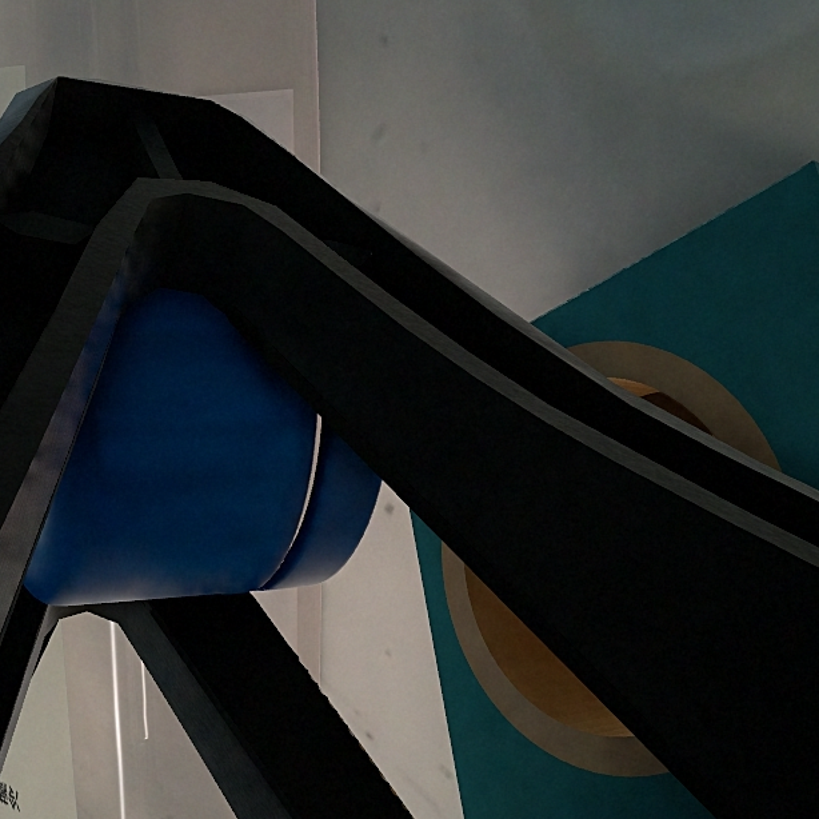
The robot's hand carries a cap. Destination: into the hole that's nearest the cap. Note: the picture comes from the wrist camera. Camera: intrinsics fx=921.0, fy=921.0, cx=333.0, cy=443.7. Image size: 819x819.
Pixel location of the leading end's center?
[295, 389]
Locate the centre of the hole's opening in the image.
[588, 553]
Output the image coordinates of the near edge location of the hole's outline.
[758, 574]
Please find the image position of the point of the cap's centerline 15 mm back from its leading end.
[101, 387]
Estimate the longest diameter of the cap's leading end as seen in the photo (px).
398 px
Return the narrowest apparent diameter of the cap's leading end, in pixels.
166 px
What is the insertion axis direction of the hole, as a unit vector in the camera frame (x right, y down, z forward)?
[0.80, 0.06, 0.59]
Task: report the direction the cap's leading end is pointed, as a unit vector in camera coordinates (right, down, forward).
[0.89, -0.02, 0.45]
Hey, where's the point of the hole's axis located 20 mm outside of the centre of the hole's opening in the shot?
[422, 556]
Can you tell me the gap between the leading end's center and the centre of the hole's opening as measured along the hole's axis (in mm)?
28 mm
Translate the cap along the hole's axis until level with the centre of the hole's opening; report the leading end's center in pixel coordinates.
[540, 416]
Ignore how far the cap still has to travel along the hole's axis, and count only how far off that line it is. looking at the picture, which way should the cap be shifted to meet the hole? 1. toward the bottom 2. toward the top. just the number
1
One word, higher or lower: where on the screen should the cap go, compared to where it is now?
lower
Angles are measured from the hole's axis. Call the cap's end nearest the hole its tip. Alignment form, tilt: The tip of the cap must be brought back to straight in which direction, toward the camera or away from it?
The tip must be brought back 10° away from the camera.
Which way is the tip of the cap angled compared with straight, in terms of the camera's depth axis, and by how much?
Toward the camera, 10°
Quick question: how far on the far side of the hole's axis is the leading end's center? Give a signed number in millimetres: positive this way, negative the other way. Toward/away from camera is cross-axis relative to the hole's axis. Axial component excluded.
6
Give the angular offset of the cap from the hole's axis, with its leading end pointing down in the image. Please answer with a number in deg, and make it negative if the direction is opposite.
-4
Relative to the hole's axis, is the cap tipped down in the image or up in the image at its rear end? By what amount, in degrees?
down, 4°
